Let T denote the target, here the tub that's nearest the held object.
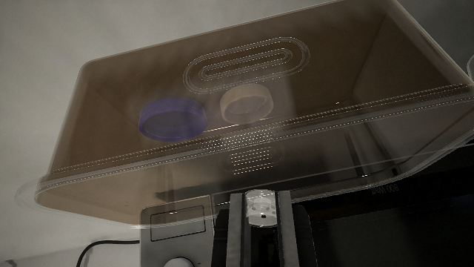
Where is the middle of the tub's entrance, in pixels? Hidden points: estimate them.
[261, 187]

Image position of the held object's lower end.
[262, 196]

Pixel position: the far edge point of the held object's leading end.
[263, 204]

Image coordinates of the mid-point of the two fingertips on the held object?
[262, 203]

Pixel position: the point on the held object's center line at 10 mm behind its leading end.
[262, 217]

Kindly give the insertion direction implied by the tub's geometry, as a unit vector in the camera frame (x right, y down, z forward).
[-0.16, -0.89, 0.43]

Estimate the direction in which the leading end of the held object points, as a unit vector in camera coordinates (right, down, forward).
[0.08, -0.80, 0.60]

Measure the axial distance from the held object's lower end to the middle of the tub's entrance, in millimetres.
3 mm

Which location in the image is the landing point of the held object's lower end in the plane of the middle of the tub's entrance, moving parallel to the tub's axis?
[261, 190]

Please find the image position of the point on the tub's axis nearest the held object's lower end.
[262, 194]

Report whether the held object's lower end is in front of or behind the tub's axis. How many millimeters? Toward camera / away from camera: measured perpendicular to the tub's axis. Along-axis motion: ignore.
behind, 5 mm

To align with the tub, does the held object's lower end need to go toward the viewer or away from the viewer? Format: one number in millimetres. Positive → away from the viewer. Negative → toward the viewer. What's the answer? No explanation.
-5

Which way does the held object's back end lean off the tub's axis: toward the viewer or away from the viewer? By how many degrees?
toward, 13°

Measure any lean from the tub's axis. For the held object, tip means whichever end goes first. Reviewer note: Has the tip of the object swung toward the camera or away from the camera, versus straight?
The tip has swung 13° away from the camera.

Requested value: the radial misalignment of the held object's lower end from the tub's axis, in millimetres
5 mm
